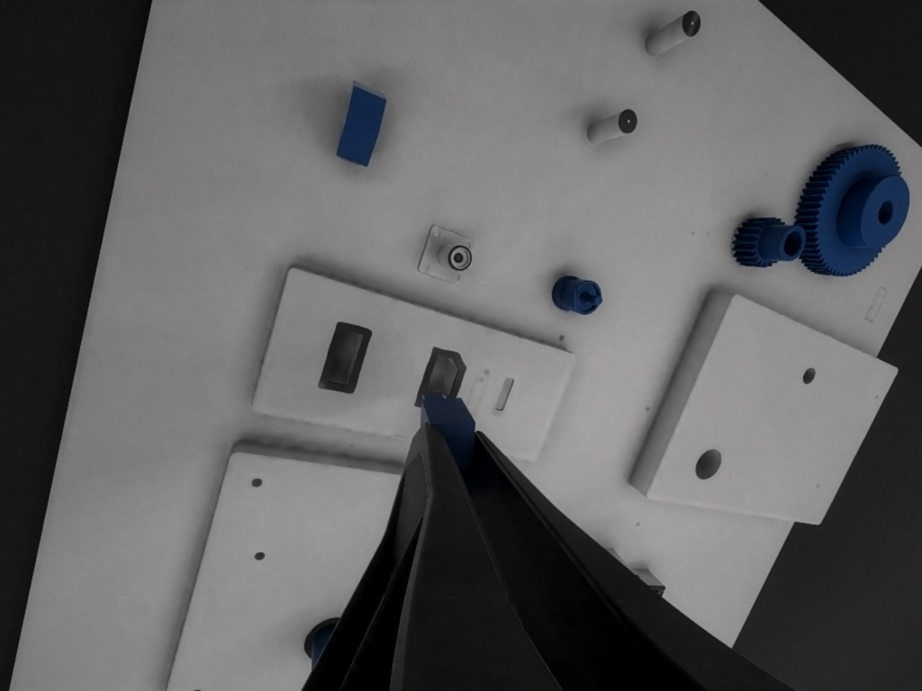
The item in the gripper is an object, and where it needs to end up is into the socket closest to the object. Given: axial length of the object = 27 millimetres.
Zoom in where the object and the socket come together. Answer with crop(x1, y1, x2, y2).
crop(350, 330, 480, 460)
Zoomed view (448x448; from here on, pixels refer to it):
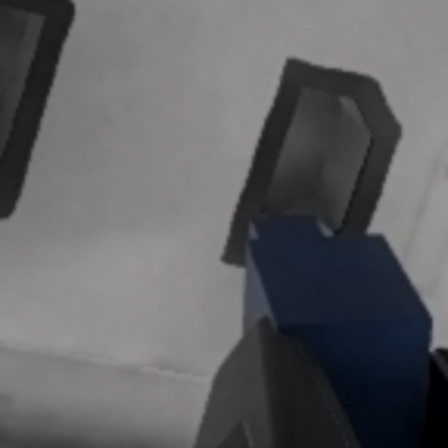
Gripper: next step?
Swing the object's rear end 5 degrees right, pivoting on its leading end. Shift the object 10 mm right and 3 mm up in the image. Then guide it straight in.
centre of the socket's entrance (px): (318,175)
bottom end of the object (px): (288,299)
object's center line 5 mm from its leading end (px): (298,322)
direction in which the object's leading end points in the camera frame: [-0.23, -0.26, 0.94]
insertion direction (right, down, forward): [-0.32, -0.24, 0.92]
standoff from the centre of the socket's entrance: 23 mm
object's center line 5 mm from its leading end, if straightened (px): (302,321)
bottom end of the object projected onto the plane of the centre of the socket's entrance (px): (233,213)
